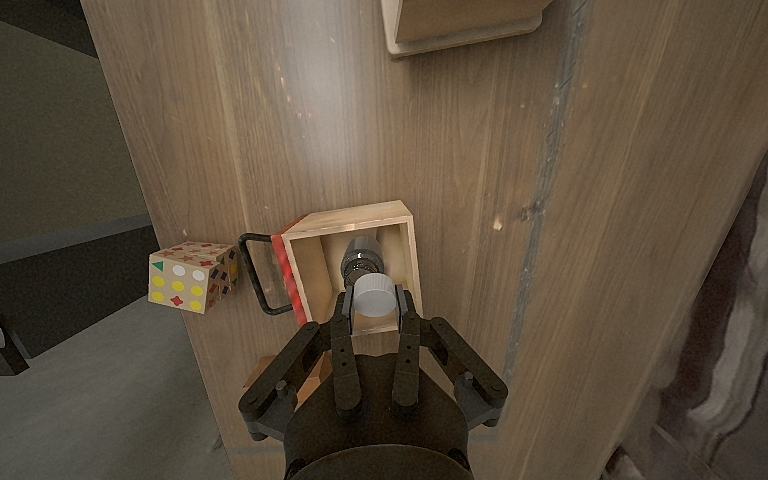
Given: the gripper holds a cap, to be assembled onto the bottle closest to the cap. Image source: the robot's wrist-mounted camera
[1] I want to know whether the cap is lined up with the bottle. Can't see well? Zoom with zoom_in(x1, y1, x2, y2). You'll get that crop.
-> zoom_in(310, 240, 420, 350)
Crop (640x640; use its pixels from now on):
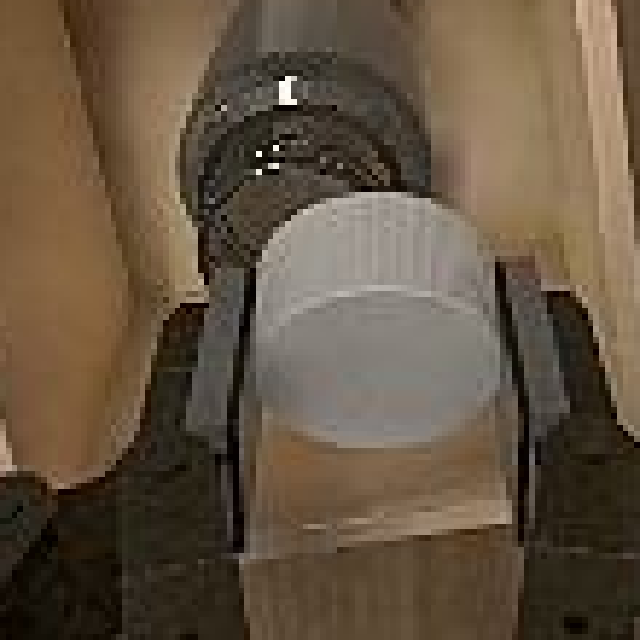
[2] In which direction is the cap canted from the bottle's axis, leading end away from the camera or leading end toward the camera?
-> Toward
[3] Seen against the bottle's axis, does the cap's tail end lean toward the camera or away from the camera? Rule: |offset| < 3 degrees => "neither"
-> Away
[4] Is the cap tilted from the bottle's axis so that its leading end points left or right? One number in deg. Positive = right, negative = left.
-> -2
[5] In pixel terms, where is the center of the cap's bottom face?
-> (376, 275)
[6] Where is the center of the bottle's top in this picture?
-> (297, 252)
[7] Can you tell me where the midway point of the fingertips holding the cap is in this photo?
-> (377, 334)
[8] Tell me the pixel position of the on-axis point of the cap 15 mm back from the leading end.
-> (377, 355)
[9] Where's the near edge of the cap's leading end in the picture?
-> (384, 191)
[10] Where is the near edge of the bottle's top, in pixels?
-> (300, 159)
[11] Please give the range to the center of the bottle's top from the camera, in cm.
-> 21.2 cm
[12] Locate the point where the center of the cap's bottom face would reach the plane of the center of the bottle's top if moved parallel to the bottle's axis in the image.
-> (376, 252)
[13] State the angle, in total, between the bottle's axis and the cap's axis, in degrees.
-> 19 degrees
